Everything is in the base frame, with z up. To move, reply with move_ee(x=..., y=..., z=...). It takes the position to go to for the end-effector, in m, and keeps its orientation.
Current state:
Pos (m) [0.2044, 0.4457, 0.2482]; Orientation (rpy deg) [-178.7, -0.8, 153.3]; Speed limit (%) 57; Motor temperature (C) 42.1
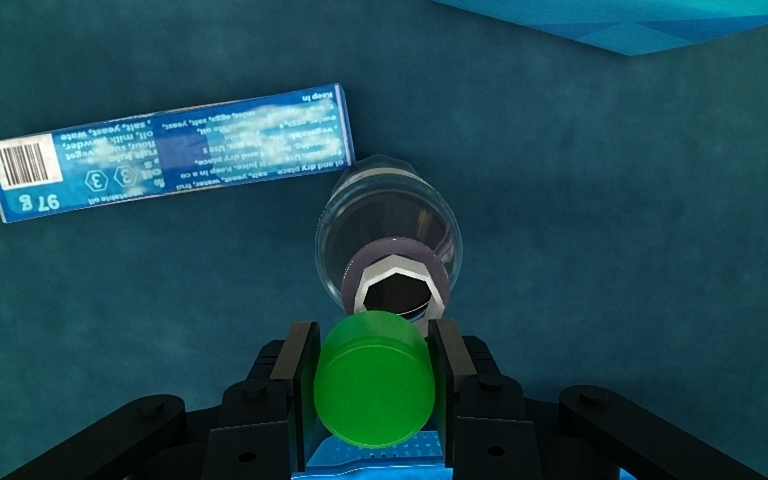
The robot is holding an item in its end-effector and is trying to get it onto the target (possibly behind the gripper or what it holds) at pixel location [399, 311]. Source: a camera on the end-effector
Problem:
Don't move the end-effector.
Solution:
move_ee(x=0.2044, y=0.4457, z=0.2482)
